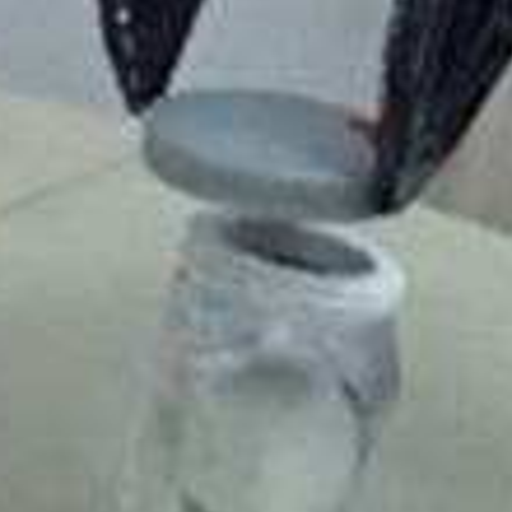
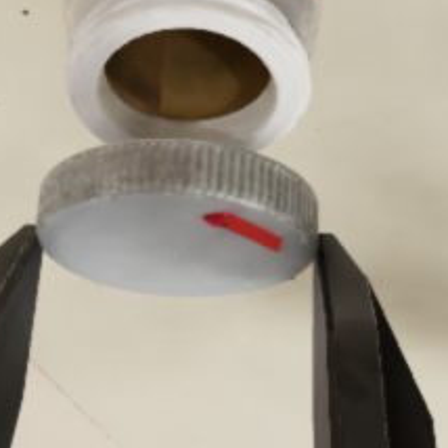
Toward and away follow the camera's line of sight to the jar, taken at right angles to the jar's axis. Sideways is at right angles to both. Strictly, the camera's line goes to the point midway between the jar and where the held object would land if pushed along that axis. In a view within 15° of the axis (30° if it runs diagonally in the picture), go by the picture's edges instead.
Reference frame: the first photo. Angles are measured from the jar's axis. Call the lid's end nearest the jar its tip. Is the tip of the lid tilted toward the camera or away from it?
away

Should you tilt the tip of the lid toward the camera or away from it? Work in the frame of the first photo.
toward

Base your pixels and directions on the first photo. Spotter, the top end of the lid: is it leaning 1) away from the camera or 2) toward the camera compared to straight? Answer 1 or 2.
2

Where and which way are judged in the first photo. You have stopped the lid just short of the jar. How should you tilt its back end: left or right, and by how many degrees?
Right, 4.3°

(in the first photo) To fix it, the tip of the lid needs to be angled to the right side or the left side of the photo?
It needs to be angled to the left side.

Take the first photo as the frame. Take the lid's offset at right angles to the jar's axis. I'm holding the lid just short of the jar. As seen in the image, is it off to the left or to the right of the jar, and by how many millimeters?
To the left, 6.1 mm

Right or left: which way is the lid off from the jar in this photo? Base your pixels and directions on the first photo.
It's off to the left.

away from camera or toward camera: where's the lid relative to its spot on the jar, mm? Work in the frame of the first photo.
toward camera, 9.6 mm

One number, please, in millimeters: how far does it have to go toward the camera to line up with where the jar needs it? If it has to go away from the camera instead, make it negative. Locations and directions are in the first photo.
-9.6 mm

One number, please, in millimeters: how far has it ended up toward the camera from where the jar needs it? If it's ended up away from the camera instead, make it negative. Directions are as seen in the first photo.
+9.6 mm
